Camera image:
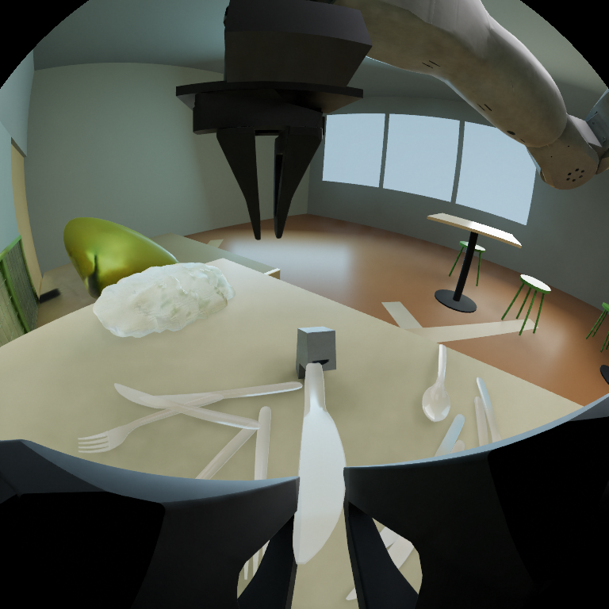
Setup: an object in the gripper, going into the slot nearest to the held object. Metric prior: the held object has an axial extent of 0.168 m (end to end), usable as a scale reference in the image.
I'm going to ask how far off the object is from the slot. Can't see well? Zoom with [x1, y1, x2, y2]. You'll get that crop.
[270, 300, 370, 400]
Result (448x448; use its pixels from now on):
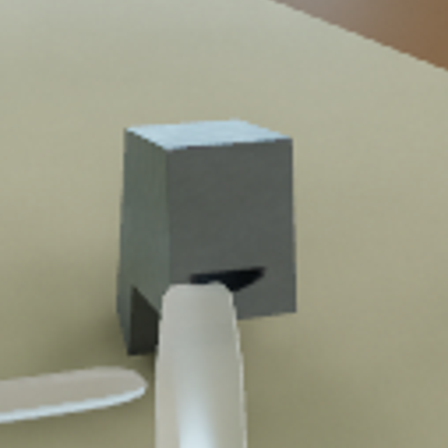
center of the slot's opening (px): (228, 281)
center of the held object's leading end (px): (197, 286)
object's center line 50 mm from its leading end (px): (202, 384)
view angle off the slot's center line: 22.0°
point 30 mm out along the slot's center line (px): (281, 322)
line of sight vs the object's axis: 15.8°
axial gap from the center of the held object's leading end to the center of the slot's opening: 10.3 mm
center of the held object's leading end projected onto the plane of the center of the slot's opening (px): (182, 273)
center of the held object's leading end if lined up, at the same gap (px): (244, 294)
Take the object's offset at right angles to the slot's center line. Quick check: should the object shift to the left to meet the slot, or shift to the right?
It should shift to the right.
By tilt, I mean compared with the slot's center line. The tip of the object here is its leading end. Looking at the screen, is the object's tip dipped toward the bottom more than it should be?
No
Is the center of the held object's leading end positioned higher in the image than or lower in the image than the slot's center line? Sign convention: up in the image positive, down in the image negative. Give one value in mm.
2.2
